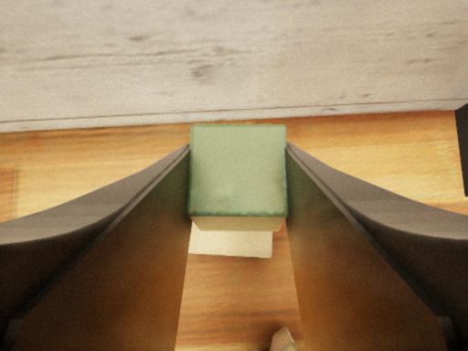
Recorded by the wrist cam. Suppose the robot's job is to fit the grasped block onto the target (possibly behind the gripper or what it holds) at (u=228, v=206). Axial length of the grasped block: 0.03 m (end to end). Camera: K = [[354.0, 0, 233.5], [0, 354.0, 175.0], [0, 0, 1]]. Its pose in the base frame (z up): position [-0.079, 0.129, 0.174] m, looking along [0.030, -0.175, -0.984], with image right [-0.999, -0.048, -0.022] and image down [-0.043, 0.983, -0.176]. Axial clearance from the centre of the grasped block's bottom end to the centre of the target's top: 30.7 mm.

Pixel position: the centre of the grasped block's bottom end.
(239,192)
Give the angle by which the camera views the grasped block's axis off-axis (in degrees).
14 deg
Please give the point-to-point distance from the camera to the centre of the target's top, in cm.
16.3 cm
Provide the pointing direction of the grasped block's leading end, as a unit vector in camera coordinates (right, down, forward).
[0.03, 0.29, 0.96]
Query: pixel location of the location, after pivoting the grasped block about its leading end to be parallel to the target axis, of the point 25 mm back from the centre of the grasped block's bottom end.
(239,182)
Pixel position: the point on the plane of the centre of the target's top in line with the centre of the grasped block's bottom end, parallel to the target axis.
(240,201)
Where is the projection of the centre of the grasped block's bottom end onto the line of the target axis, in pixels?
(225,199)
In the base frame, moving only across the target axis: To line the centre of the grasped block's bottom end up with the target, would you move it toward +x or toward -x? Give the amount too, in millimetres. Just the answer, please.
+x, 5.3 mm
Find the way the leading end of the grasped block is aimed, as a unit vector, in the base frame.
[-0.01, 0.12, -0.99]
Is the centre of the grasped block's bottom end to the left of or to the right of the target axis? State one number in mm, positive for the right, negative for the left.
+5.4
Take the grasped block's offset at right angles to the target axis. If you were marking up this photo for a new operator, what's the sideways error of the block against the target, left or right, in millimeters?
Right, 5.4 mm
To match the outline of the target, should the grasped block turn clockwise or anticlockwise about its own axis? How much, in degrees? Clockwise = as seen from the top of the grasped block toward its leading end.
clockwise, 2 deg
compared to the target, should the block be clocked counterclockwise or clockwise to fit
clockwise
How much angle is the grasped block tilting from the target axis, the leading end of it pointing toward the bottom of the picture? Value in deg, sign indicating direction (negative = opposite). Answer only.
+7
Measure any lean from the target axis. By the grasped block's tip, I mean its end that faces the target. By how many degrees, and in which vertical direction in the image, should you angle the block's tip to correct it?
7° up
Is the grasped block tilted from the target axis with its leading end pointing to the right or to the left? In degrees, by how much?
right, 1 deg
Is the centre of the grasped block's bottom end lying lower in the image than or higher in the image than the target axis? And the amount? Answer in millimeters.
higher, 2.4 mm
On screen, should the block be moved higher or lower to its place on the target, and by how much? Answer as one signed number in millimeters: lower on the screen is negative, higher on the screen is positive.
-2.4 mm
